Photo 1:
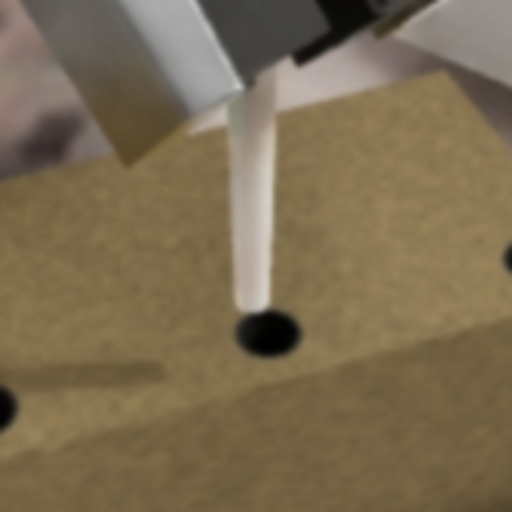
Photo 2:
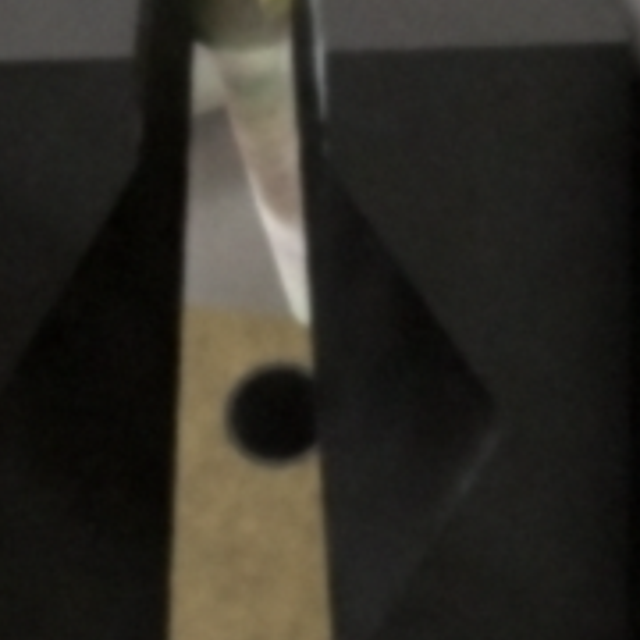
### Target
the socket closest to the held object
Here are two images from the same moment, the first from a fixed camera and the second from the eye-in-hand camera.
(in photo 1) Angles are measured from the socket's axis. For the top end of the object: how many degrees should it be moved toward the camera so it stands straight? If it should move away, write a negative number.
-2°
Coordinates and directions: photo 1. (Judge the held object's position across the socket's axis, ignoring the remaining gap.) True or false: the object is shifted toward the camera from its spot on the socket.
True
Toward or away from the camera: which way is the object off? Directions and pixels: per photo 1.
Toward the camera
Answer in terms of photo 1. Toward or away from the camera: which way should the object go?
Away from the camera
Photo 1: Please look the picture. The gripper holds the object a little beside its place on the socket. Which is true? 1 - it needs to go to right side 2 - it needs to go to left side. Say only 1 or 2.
1
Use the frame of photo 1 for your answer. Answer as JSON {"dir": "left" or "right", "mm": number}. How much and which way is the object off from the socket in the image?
{"dir": "left", "mm": 1.5}
